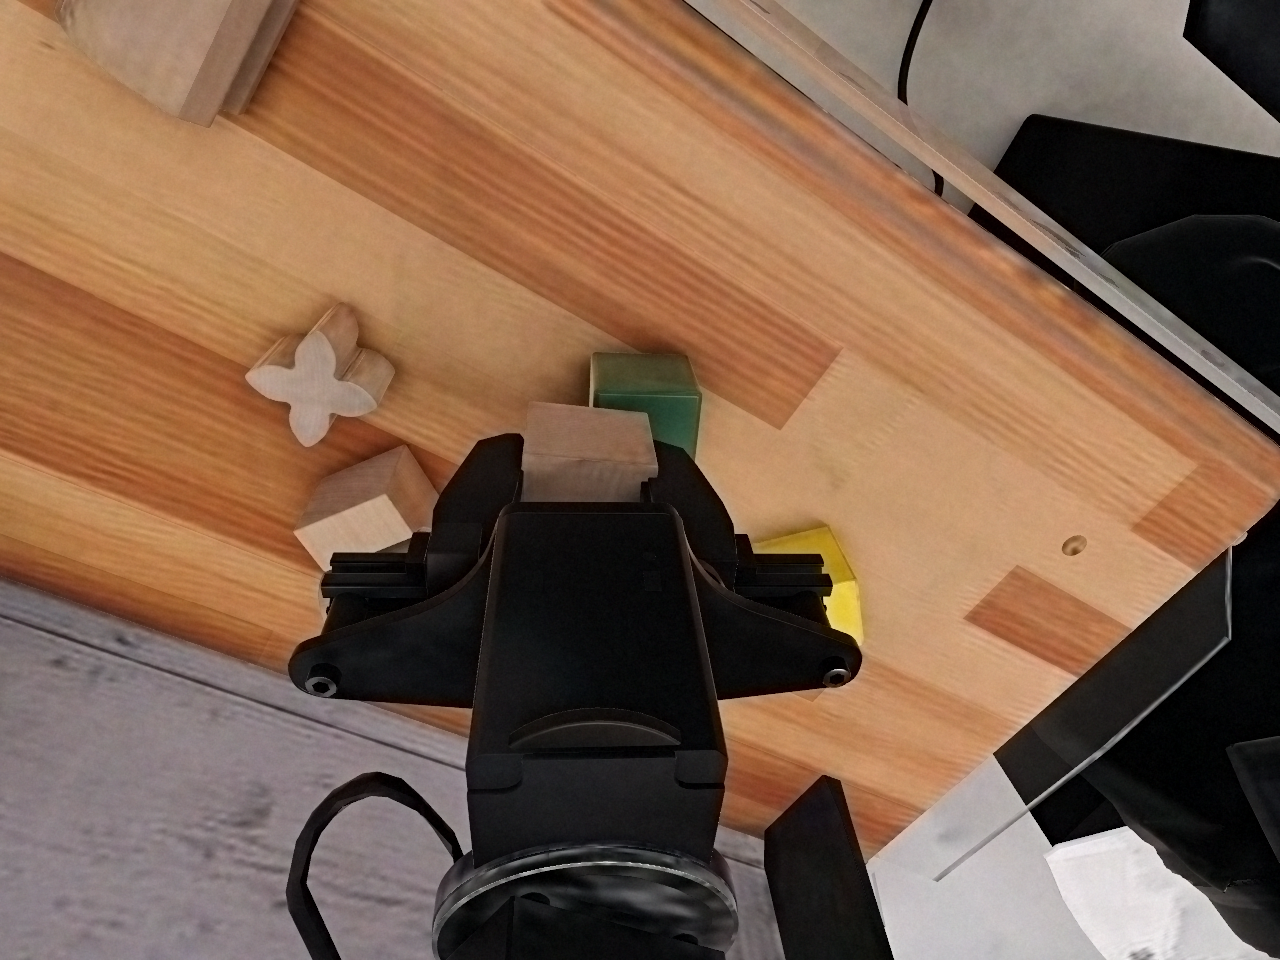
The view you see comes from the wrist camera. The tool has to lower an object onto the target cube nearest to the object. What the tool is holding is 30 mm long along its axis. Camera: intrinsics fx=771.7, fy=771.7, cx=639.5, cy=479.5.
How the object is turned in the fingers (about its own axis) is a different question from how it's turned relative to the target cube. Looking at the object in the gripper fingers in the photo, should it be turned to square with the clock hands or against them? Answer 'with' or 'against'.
against

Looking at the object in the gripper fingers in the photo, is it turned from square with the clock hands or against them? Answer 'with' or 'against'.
with

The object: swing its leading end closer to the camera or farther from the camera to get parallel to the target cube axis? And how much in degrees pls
1° closer

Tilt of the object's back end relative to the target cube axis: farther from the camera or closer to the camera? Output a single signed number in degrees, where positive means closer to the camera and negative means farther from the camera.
1

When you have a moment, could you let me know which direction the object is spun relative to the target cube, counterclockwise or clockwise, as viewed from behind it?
Clockwise

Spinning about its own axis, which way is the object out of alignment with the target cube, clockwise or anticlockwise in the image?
It's out clockwise.

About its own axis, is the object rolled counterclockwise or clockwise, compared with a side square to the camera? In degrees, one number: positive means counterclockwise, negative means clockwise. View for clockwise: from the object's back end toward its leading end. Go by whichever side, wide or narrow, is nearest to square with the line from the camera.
-8

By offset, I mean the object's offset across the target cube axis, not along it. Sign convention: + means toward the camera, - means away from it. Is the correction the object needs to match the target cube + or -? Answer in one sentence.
The correction is -.

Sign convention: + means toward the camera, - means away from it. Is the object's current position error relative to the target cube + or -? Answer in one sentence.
The error is +.

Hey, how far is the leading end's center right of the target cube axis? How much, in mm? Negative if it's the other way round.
-16.8

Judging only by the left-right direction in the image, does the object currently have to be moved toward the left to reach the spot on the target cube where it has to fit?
No
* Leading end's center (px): (582, 456)
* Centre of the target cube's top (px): (645, 441)
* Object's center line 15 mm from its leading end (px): (583, 485)
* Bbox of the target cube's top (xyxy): [589, 389, 703, 489]
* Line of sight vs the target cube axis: 28°
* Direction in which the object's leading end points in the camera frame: [-0.08, -0.48, 0.87]
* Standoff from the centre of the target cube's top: 7.4 mm
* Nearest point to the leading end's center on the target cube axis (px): (647, 454)
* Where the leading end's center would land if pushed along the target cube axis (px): (582, 443)
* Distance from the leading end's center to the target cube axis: 16.9 mm
